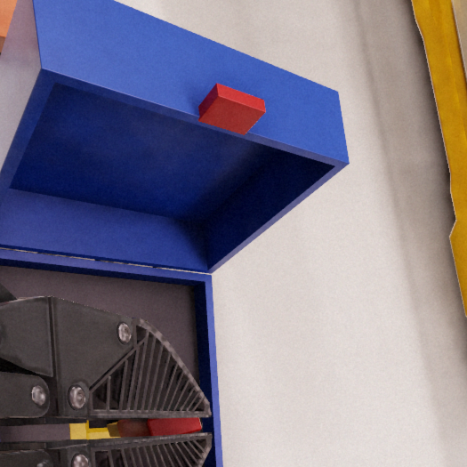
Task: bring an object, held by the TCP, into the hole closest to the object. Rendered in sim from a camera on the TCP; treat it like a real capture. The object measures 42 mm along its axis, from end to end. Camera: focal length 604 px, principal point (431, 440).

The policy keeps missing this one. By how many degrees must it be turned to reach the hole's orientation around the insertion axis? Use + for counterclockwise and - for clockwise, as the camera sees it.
-12°

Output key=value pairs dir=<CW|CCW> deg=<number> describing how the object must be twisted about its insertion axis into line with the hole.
dir=CW deg=12

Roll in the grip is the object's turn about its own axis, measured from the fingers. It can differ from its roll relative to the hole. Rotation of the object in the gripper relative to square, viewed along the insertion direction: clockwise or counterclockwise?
Counterclockwise

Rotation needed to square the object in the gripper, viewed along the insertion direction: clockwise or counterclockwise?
Clockwise

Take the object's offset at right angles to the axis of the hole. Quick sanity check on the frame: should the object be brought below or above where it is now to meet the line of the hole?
Above

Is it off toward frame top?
No
